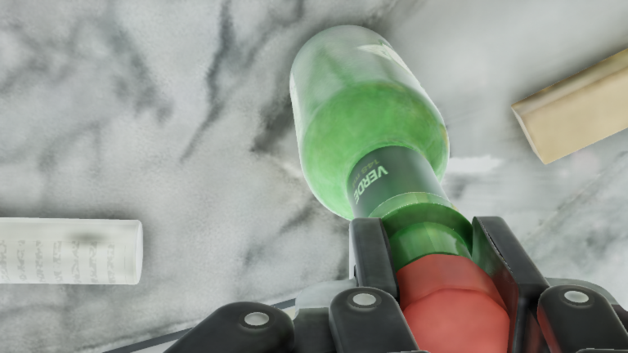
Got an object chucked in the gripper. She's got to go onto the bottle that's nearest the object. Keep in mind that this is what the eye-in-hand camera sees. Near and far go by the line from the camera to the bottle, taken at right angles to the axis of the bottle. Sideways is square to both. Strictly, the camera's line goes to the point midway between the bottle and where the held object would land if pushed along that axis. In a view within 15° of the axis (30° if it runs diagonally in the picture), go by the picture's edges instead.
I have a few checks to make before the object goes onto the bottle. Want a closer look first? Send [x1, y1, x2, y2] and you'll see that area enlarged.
[340, 143, 550, 353]
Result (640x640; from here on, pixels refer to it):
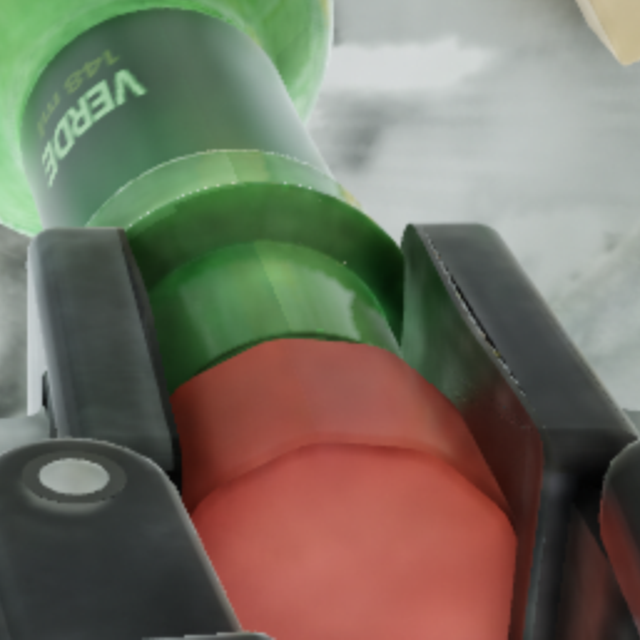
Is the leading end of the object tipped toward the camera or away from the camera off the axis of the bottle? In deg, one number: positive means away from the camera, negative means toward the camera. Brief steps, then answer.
Leading end at (299, 491)
10 mm back along its center line: (329, 568)
If it were straight, that would be at (334, 577)
The difference has a component of 10.0 px toward the camera
At about 12.77 px/mm, that's 10.0 / 12.77 = 0.8 mm
Its rear end leans asin(0.8 / 10) = 5° that way, so its leading end points away from the camera
Answer: 5
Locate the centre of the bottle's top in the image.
(289, 461)
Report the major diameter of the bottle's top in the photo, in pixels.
293 px
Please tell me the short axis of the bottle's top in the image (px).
243 px
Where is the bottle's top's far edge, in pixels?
(334, 573)
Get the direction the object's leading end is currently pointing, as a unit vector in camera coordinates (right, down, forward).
[-0.03, -0.33, 0.94]
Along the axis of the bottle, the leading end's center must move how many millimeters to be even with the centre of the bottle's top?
3.4 mm
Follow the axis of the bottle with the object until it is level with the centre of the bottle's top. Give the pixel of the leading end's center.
(288, 464)
